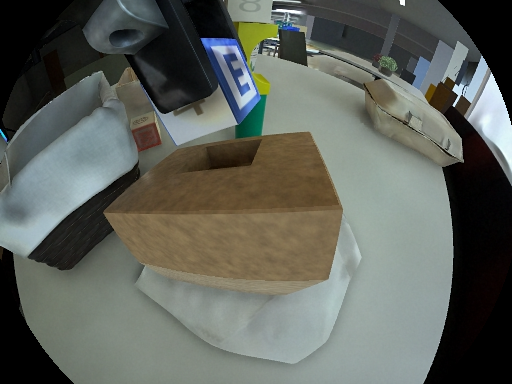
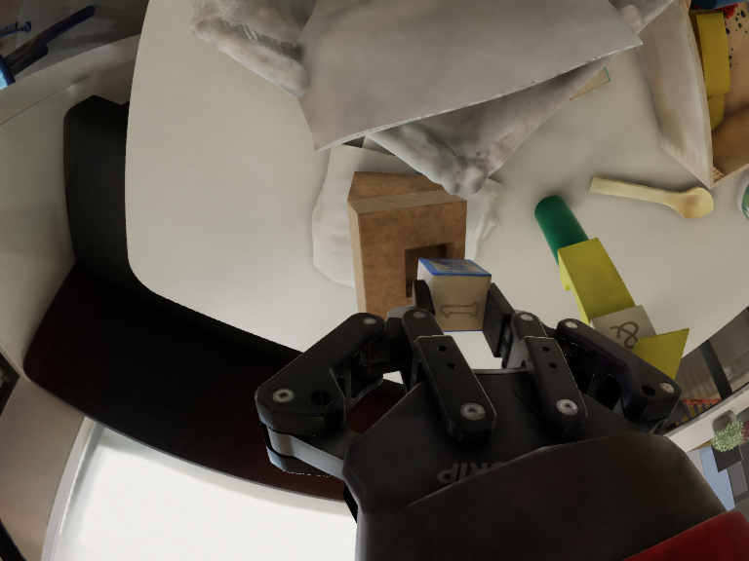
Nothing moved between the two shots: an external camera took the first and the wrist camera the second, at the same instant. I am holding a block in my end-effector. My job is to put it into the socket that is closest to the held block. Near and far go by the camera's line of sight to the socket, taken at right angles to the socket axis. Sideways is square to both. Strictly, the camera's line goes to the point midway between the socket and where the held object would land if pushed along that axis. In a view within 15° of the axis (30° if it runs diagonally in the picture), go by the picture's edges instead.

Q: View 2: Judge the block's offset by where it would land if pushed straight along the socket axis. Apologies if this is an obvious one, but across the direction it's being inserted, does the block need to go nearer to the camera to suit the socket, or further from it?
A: nearer
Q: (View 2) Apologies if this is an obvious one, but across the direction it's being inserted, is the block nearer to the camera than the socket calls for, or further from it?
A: further
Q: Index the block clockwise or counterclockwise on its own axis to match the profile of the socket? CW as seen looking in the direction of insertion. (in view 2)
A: counterclockwise
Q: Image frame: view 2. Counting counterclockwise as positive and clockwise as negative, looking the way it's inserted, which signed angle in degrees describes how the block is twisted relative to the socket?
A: -8.1°
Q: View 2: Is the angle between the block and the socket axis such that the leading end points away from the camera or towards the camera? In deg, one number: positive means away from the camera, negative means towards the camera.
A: 13.8
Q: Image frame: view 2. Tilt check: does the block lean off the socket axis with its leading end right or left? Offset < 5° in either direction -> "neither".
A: neither
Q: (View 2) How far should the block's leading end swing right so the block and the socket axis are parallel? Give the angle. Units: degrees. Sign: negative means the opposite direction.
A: -0.6
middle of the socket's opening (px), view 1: (222, 153)
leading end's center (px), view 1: (220, 119)
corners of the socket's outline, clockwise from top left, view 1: (175, 173), (205, 146), (262, 139), (250, 165)
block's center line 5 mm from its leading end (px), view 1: (215, 109)
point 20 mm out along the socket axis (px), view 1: (211, 109)
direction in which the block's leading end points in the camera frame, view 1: [0.36, 0.72, 0.60]
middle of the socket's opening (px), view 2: (430, 270)
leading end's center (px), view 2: (442, 284)
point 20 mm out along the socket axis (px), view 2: (445, 285)
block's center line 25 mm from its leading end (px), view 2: (456, 300)
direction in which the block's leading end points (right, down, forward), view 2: [-0.09, -0.30, 0.95]
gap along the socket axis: 14.8 mm
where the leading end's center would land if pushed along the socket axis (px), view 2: (431, 273)
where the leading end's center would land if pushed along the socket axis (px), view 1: (228, 152)
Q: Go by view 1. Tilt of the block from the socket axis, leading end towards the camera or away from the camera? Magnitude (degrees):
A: away, 4.5°
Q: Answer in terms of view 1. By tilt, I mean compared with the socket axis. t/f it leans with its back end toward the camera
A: true
